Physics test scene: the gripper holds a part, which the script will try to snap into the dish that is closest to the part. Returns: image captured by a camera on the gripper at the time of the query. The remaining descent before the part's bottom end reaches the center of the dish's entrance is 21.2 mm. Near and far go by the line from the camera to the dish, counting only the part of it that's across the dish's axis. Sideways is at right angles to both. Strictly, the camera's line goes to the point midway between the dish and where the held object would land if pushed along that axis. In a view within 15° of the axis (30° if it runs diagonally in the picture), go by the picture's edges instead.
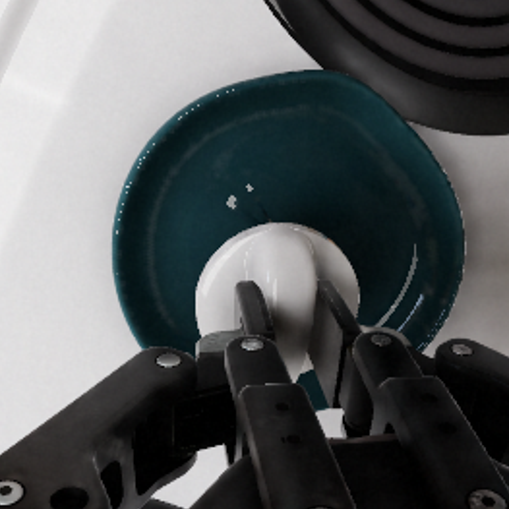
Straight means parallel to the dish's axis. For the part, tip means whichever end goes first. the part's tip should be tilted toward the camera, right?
no
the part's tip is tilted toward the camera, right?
yes
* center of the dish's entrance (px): (299, 261)
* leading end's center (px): (276, 300)
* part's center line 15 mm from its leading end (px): (285, 322)
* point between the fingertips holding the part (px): (280, 312)
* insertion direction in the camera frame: [0.02, -0.34, 0.94]
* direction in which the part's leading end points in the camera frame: [-0.01, -0.39, 0.92]
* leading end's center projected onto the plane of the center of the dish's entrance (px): (267, 278)
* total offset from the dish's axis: 12 mm
